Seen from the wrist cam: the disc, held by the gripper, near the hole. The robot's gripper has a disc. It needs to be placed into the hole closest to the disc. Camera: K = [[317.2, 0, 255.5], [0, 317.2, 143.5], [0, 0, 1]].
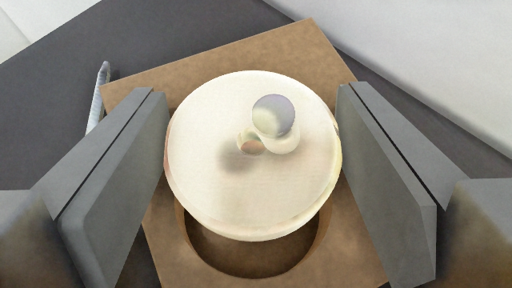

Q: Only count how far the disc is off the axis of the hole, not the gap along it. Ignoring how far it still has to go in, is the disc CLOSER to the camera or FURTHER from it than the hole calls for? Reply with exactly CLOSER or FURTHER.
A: FURTHER
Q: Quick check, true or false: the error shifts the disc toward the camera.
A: False
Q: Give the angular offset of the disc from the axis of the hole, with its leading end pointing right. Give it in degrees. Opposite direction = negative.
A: +3
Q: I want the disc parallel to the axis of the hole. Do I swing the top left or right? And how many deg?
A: 3° right
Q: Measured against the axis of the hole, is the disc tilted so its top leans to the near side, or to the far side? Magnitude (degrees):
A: 1° to the near side
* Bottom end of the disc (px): (253, 160)
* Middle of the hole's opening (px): (254, 193)
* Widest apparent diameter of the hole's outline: 158 px
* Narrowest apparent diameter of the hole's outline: 153 px
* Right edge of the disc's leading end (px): (332, 167)
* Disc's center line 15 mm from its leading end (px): (251, 135)
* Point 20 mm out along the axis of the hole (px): (257, 166)
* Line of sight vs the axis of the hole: 17°
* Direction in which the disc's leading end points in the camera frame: [0.01, 0.41, 0.91]
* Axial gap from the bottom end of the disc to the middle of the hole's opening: 7.0 mm
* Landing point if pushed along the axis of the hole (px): (252, 170)
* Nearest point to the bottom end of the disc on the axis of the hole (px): (255, 185)
